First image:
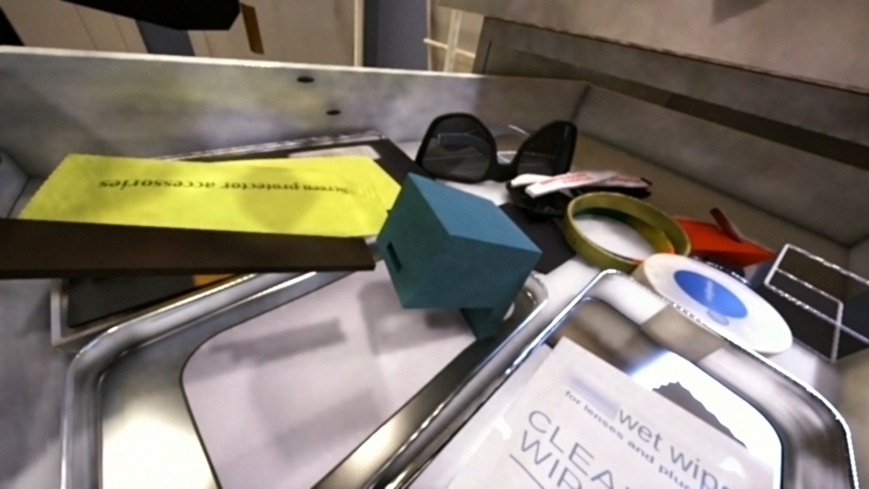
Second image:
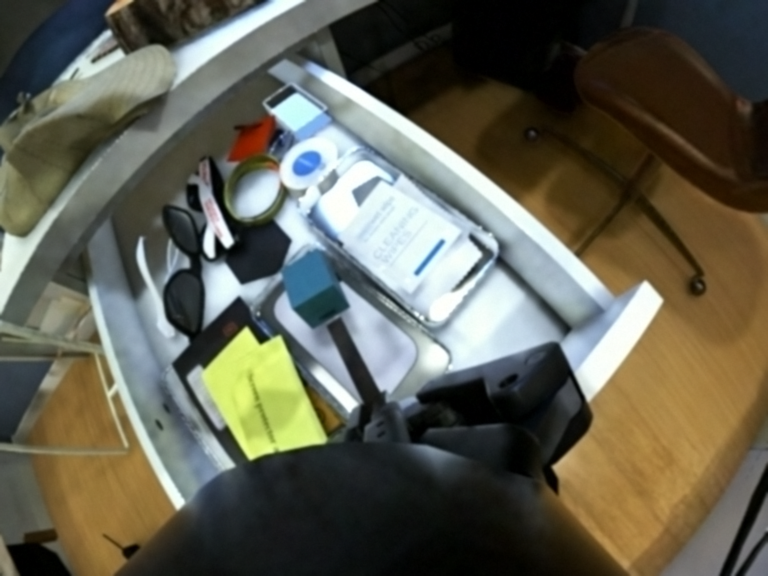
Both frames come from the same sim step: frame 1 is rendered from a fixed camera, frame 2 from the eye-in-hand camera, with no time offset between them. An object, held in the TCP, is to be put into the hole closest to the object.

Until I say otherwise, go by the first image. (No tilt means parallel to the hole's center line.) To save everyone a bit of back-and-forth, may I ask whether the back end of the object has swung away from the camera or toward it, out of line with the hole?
Away
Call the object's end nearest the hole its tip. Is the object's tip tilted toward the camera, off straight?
Yes.
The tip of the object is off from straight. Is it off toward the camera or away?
toward
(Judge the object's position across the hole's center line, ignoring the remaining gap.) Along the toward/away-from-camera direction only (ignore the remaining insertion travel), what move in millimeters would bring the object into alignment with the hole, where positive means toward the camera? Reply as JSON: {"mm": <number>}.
{"mm": -4}
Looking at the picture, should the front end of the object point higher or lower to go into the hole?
lower
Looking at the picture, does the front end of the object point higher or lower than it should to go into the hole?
higher
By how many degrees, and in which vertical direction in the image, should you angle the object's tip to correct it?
5.6° down
